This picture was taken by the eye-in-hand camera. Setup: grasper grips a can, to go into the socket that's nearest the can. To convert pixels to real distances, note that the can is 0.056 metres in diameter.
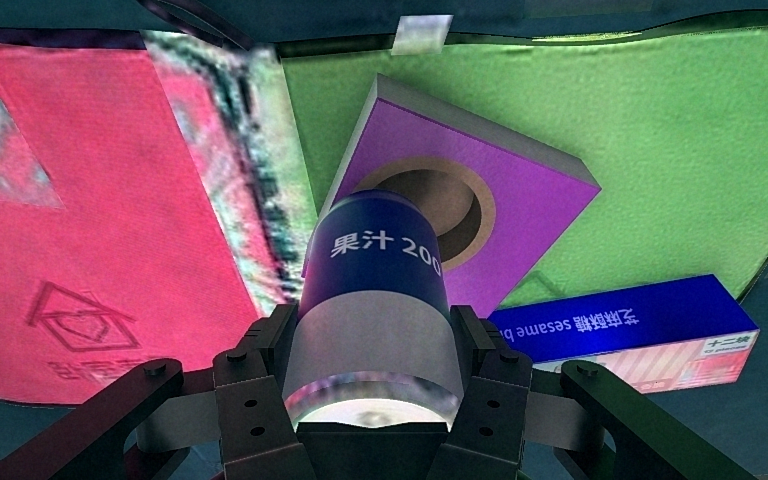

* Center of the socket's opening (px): (419, 222)
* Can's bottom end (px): (375, 234)
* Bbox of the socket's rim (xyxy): [358, 169, 481, 267]
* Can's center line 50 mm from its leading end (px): (374, 313)
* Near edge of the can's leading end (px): (371, 189)
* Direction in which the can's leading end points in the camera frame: [-0.01, -0.61, 0.79]
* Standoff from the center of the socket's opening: 6 mm
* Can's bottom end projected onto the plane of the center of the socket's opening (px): (375, 226)
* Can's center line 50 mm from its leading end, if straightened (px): (374, 317)

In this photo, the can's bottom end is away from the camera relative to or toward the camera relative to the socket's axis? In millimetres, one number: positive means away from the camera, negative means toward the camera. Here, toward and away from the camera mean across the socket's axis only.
1

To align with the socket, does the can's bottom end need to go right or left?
Right

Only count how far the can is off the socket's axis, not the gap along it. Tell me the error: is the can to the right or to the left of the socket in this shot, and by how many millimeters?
To the left, 21 millimeters

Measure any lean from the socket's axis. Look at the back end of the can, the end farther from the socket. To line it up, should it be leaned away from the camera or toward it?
Away

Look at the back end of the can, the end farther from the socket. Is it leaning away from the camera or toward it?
Toward it
